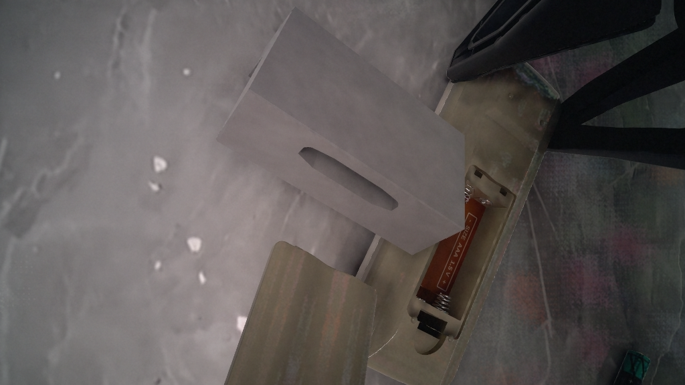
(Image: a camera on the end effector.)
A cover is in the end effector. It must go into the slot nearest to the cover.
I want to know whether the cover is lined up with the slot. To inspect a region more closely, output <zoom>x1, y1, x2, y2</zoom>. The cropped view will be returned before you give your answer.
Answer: <zoom>230, 55, 560, 385</zoom>
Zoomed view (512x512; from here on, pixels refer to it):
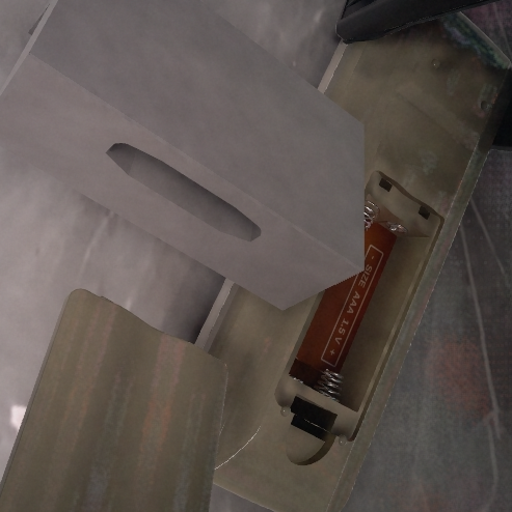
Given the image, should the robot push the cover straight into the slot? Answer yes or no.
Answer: Yes. It's lined up and straight, so slide it straight in.
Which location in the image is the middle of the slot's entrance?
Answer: (187, 194)
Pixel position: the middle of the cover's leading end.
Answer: (155, 320)
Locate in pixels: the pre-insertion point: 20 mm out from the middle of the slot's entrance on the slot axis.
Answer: (161, 305)
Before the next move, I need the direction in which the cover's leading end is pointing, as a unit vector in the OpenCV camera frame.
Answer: [0.18, -0.75, 0.64]
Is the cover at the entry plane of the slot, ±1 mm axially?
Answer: no
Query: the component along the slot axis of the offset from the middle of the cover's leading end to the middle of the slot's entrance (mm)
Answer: 22.2 mm
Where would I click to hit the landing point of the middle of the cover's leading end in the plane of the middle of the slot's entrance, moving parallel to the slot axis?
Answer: (185, 195)
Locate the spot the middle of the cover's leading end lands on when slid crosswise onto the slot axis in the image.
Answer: (157, 320)
